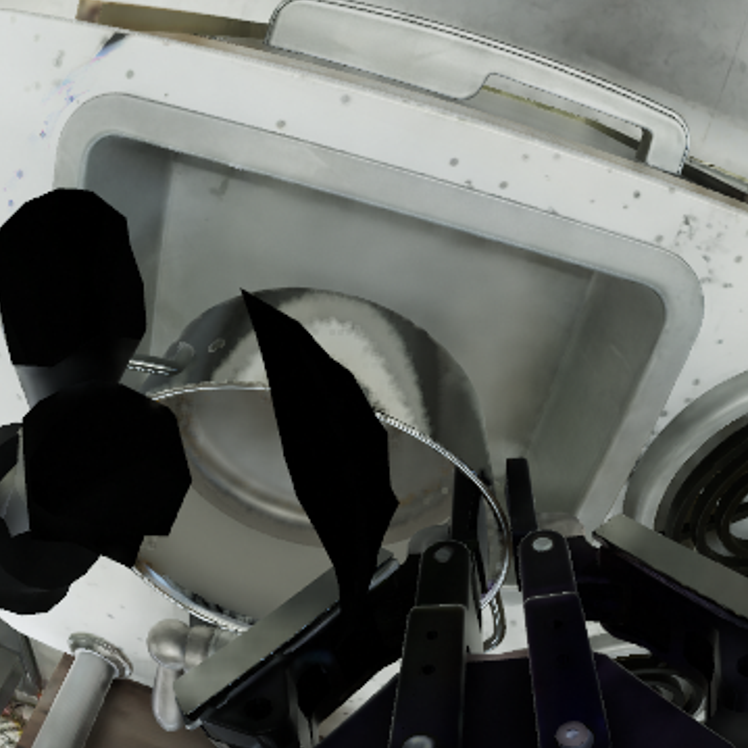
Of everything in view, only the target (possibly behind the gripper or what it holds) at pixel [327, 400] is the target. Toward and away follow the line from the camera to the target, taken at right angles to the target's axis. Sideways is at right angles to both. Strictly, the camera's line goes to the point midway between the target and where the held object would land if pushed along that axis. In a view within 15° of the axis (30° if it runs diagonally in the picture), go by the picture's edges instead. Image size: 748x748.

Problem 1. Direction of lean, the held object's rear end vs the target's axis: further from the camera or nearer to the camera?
Further
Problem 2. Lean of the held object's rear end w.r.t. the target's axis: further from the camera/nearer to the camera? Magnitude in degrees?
Further, 8°
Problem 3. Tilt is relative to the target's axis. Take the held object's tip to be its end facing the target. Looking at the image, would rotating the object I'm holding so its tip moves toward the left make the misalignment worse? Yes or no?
Yes
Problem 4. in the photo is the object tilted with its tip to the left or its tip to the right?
left
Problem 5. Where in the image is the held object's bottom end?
(320, 417)
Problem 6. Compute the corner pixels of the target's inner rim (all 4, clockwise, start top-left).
(87, 126), (679, 293), (533, 592), (73, 464)
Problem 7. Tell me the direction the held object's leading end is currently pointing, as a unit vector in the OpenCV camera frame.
[-0.02, -0.47, 0.88]
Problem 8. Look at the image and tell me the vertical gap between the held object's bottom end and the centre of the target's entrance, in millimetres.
14.2 mm
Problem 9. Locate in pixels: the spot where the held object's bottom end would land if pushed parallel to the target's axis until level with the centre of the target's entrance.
(327, 397)
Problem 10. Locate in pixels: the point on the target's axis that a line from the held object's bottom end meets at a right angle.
(320, 420)
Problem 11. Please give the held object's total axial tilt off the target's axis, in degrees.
9°
